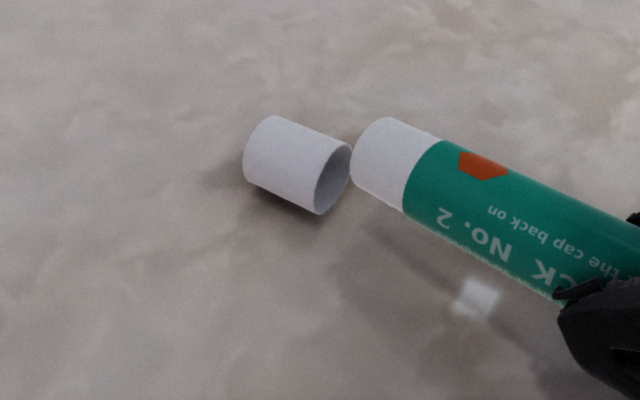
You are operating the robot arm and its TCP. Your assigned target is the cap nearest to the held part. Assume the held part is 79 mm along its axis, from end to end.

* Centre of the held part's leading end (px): [374, 152]
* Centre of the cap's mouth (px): [333, 179]
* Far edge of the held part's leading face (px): [391, 161]
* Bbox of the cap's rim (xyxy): [313, 145, 351, 212]
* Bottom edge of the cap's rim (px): [319, 213]
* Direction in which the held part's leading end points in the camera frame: [-0.70, -0.43, 0.57]
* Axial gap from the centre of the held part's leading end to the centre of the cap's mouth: 9.6 mm
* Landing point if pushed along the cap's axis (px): [339, 137]
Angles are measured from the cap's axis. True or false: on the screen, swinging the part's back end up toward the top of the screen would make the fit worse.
False
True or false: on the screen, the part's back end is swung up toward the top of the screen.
False
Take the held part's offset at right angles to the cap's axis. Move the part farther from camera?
Yes
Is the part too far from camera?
No
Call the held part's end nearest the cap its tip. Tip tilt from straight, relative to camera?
14° away from the camera.
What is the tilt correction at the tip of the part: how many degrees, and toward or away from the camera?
14° toward the camera
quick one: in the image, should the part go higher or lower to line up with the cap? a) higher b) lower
b
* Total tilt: 14°
